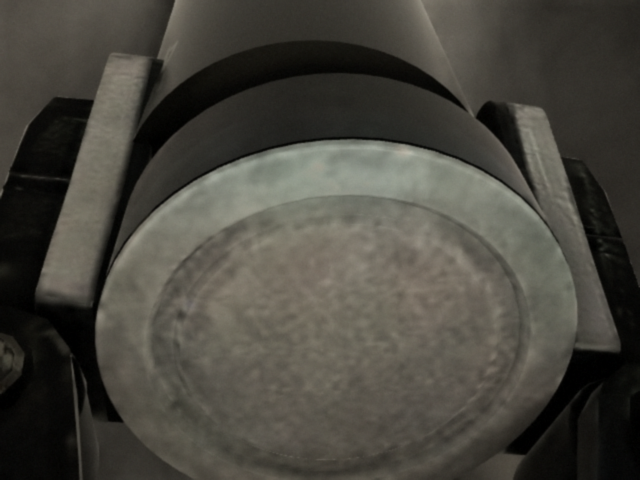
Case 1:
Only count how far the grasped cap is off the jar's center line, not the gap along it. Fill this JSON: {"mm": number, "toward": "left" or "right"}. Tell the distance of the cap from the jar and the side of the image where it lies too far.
{"mm": 1.7, "toward": "right"}
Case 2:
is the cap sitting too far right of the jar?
yes
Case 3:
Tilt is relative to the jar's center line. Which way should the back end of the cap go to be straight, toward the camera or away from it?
Away from the camera, by 2°.
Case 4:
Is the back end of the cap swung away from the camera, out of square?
No
